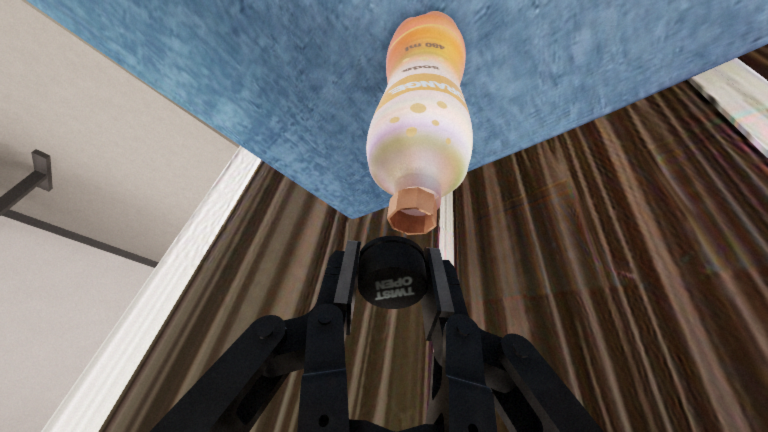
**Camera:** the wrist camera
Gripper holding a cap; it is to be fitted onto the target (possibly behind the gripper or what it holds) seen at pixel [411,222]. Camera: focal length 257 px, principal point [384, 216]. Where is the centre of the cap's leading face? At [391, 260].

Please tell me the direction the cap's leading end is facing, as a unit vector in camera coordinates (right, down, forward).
[0.02, -0.60, 0.80]

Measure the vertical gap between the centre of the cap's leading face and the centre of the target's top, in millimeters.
25.2

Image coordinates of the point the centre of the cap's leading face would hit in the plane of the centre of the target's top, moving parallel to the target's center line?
[397, 219]

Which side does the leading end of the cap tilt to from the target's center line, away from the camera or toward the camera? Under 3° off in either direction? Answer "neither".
away

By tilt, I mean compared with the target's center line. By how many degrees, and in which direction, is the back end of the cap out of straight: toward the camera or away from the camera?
18.6°, toward the camera

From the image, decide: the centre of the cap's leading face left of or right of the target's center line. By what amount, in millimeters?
7.8 mm left

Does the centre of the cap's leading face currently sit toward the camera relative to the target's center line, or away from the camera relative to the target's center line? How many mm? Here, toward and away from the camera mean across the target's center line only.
1.4 mm toward

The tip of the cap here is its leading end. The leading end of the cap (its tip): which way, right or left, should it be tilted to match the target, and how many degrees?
Right, 6.7°

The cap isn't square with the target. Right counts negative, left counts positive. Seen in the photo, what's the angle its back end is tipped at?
-6.7°
